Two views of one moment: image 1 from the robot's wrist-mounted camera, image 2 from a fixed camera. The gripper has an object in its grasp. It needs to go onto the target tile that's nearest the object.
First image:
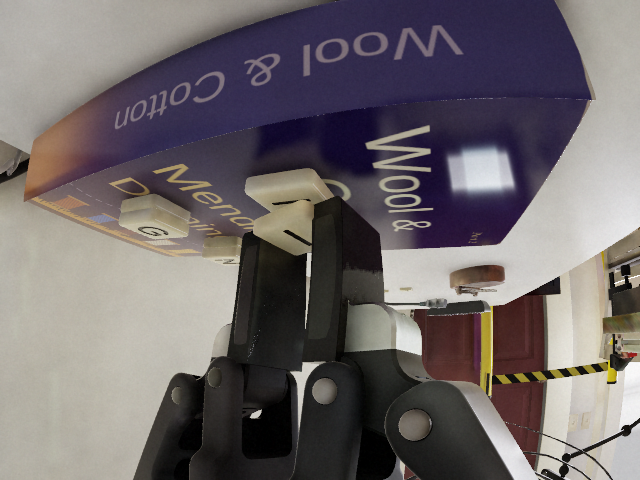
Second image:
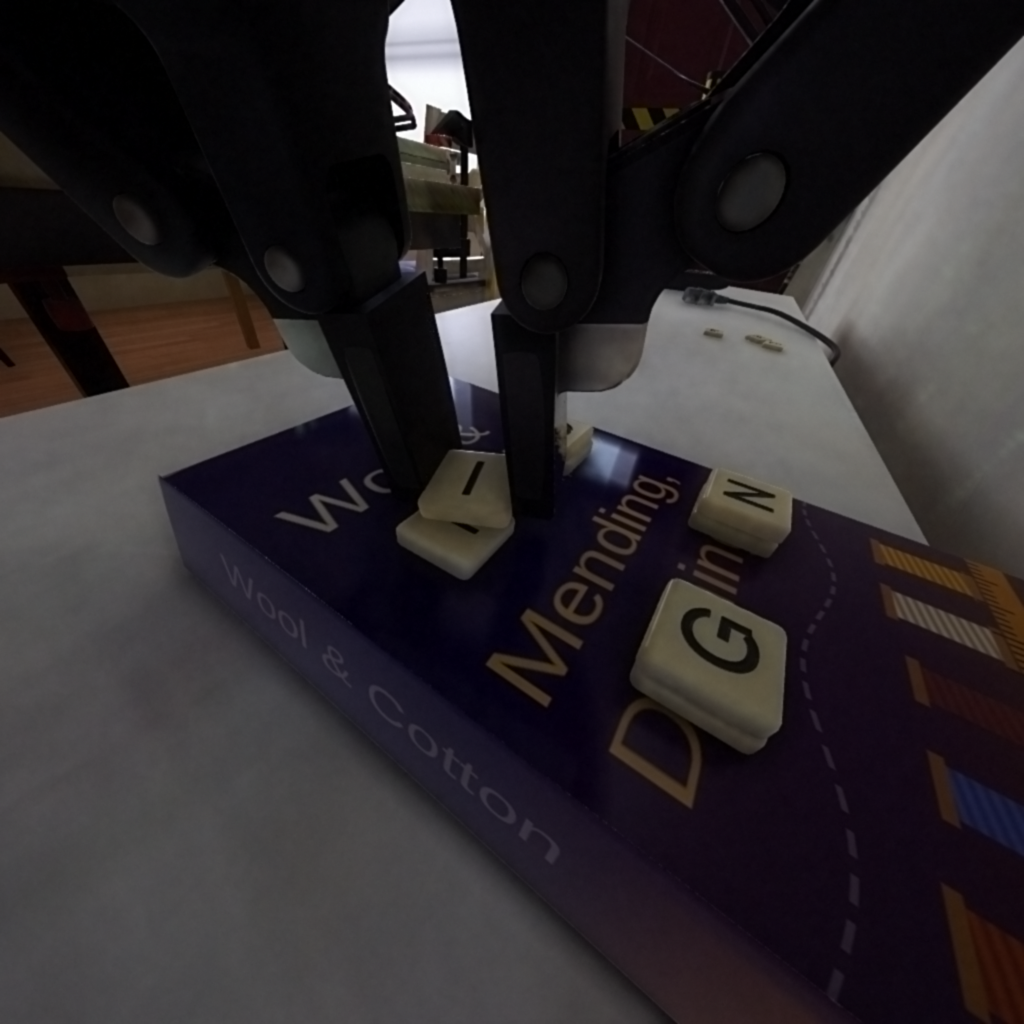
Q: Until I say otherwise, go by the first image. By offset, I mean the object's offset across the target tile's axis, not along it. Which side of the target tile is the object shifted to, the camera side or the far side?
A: The far side, 6.0 mm.
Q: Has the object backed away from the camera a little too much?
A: Yes
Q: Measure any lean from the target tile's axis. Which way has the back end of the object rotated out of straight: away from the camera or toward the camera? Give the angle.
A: Toward the camera, 11°
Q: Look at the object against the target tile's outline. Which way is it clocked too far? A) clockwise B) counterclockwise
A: B
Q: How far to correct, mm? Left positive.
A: 2.8 mm
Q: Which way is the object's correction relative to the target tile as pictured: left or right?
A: Left
